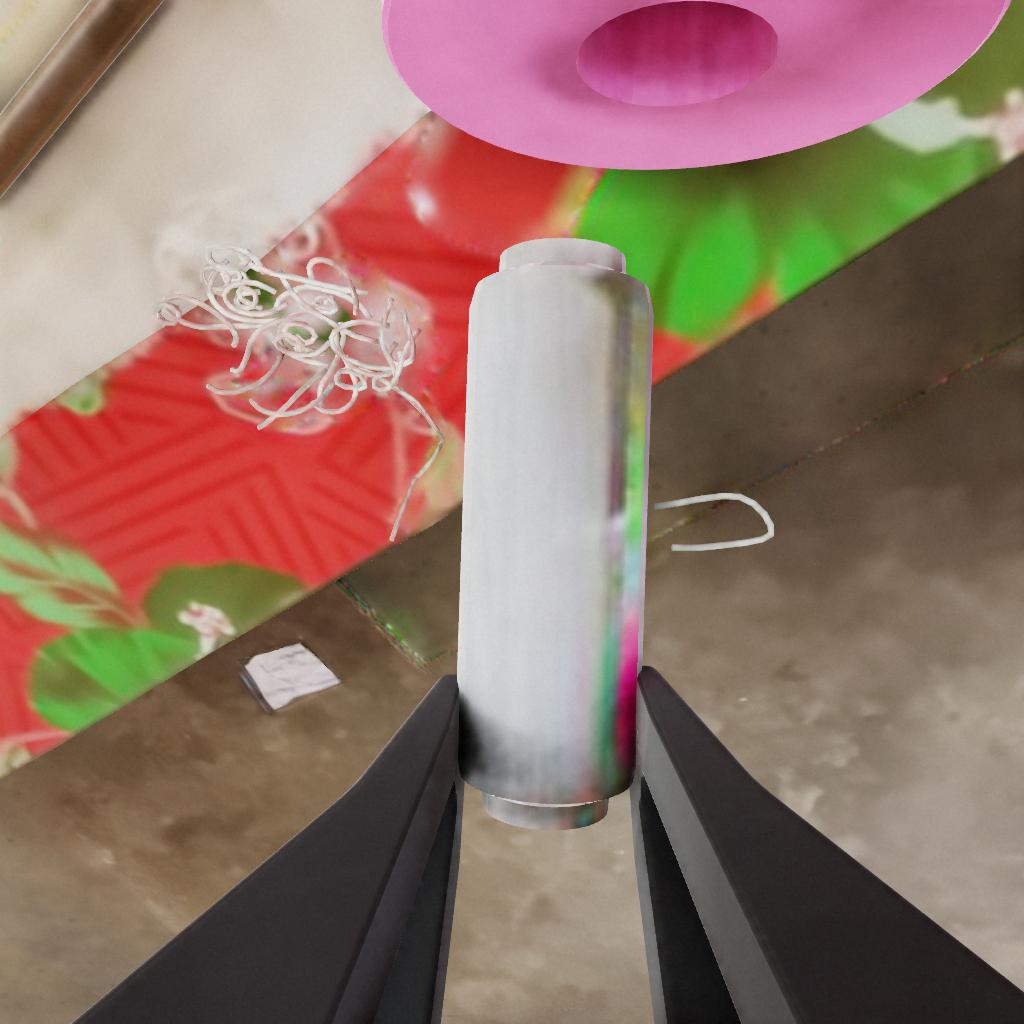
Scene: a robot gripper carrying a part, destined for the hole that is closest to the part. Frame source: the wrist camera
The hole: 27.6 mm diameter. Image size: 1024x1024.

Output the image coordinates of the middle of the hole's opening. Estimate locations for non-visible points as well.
[674, 60]

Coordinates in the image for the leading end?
[562, 260]

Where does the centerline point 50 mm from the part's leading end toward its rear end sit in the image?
[551, 615]

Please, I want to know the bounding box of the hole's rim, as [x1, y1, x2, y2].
[576, 0, 779, 106]

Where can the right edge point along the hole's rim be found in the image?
[777, 56]

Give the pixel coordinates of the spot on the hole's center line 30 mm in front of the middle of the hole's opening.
[667, 277]

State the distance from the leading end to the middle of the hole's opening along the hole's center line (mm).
28.2 mm

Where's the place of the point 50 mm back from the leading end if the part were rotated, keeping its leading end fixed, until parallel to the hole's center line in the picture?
[553, 612]

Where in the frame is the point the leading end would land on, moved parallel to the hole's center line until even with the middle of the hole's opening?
[568, 53]

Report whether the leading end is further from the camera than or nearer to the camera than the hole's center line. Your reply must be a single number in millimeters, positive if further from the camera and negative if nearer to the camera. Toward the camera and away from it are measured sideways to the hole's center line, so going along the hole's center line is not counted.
-2.8

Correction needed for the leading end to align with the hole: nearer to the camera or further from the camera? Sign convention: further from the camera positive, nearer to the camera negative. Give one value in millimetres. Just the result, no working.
2.8

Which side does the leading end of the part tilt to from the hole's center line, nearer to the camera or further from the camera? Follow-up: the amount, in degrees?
further, 3 degrees

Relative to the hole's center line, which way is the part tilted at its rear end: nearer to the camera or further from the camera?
nearer
